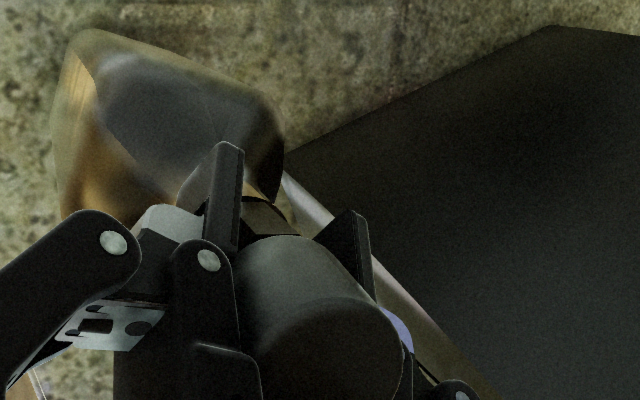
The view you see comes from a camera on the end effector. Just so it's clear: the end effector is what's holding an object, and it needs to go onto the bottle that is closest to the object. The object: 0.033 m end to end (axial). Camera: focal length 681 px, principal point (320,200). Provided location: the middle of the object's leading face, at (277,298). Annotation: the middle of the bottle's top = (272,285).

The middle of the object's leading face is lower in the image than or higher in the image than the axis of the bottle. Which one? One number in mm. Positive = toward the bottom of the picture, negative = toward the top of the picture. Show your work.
Leading end at (277,298), bottle at (272,285)
Gap along the axis ≈ 1.9 mm
Pushed straight on, it lands at (274,295)
Its miss has a component of 10.2 px toward the bottom of the picture
Scale that way ≈ 4.16 px/mm
Offset = 10.2 / 4.16 = 2.5 mm
Answer: 2.5
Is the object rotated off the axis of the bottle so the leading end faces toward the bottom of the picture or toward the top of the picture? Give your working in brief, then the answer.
Leading end at (277,298)
30 mm back along its center line: (321,372)
If it were straight, that would be at (330,365)
The difference has a component of 5.4 px toward the bottom of the picture
At about 4.92 px/mm, that's 5.4 / 4.92 = 1.1 mm
Its rear end leans asin(1.1 / 30) = 2° that way, so its leading end points toward the top of the picture
Answer: Up
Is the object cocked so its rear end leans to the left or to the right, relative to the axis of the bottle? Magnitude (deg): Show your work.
Leading end at (277,298)
30 mm back along its center line: (321,372)
If it were straight, that would be at (330,365)
The difference has a component of 9.0 px to the left
At about 5.27 px/mm, that's 9.0 / 5.27 = 1.7 mm
Its rear end leans asin(1.7 / 30) = 3° that way, so its leading end points to the right
Answer: Left, 3°
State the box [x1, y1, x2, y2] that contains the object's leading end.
[207, 232, 343, 360]
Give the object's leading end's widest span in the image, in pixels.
142 px
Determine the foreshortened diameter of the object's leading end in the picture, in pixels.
121 px
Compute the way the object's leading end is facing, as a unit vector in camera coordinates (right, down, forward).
[-0.32, -0.31, 0.89]
